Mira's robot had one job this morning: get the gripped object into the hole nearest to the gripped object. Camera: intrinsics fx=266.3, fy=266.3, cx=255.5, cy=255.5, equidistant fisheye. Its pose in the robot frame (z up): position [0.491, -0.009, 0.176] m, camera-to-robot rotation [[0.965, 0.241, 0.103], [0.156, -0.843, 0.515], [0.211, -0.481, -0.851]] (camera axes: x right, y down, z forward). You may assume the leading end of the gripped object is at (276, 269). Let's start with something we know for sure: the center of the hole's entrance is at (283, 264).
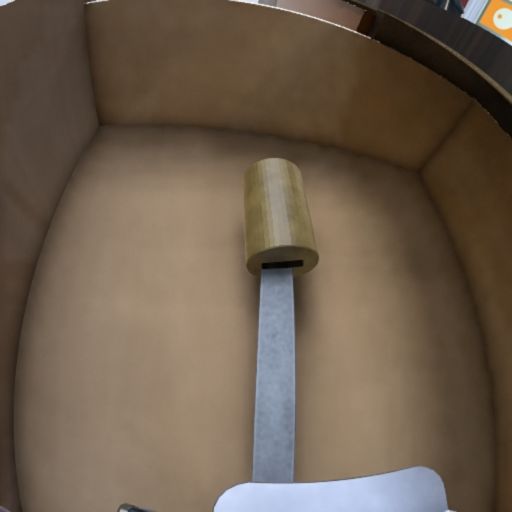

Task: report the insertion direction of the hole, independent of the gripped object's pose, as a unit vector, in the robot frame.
[-0.22, 0.98, 0.00]

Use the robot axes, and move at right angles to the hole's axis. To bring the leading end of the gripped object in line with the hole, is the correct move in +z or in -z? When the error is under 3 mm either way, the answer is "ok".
ok

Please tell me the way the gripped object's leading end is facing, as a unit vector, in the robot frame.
[-0.13, 0.99, 0.02]

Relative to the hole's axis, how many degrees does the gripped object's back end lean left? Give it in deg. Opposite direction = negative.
5

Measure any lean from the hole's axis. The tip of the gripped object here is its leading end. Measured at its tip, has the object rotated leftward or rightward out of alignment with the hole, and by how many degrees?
Rightward, 5°

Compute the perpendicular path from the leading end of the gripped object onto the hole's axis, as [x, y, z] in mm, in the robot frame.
[3.1, 0.7, 0.8]

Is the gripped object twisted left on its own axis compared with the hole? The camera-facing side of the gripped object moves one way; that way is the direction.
yes

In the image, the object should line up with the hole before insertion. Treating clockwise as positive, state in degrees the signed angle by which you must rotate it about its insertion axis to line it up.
+6°
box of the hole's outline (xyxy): [261, 259, 304, 269]
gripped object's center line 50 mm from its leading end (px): (276, 374)
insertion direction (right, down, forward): [-0.06, -0.87, 0.48]
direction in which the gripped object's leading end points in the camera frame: [0.03, -0.88, 0.48]
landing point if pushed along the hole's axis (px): (276, 265)
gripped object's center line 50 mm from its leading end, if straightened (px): (286, 374)
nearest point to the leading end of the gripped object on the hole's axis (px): (283, 268)
